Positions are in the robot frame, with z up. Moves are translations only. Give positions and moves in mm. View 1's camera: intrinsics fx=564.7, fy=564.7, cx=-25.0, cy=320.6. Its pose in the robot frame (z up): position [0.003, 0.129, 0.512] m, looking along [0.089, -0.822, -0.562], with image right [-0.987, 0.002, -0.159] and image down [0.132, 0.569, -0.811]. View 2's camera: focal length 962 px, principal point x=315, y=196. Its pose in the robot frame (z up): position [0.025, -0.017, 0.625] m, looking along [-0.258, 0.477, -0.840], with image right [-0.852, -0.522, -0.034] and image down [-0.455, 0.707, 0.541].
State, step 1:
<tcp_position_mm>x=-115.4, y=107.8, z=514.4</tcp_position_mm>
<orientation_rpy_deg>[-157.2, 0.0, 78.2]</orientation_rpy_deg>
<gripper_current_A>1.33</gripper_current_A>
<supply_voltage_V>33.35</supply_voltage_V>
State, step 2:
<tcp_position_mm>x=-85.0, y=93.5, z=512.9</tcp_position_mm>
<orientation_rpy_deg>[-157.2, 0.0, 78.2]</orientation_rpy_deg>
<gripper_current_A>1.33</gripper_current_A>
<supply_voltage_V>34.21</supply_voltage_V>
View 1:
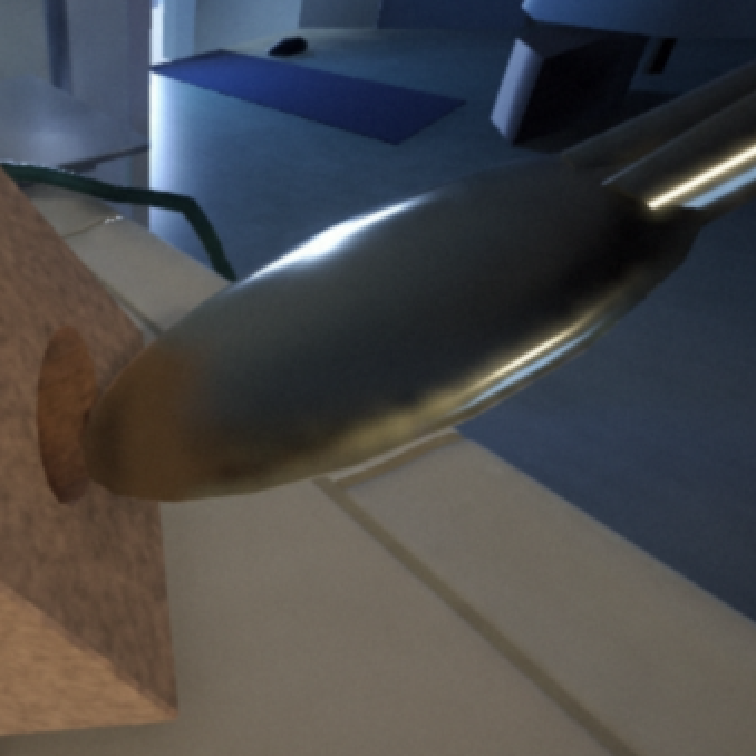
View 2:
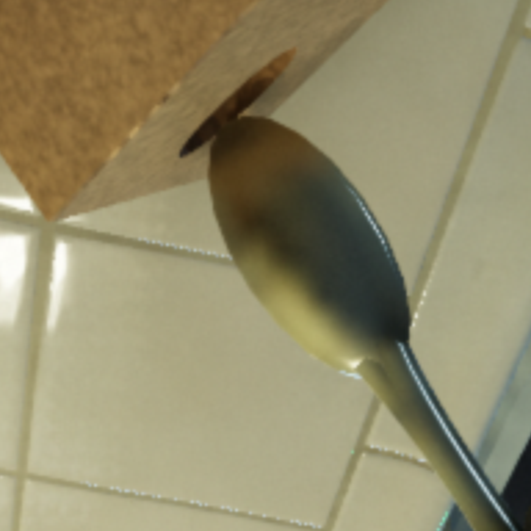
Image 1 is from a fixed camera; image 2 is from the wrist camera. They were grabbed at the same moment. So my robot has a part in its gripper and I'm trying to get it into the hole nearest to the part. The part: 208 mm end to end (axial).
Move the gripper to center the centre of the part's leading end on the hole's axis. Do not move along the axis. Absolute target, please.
x=-84.8, y=86.6, z=515.5
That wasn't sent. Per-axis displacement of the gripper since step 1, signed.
x=30.4, y=-14.3, z=-1.5
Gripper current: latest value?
1.33 A
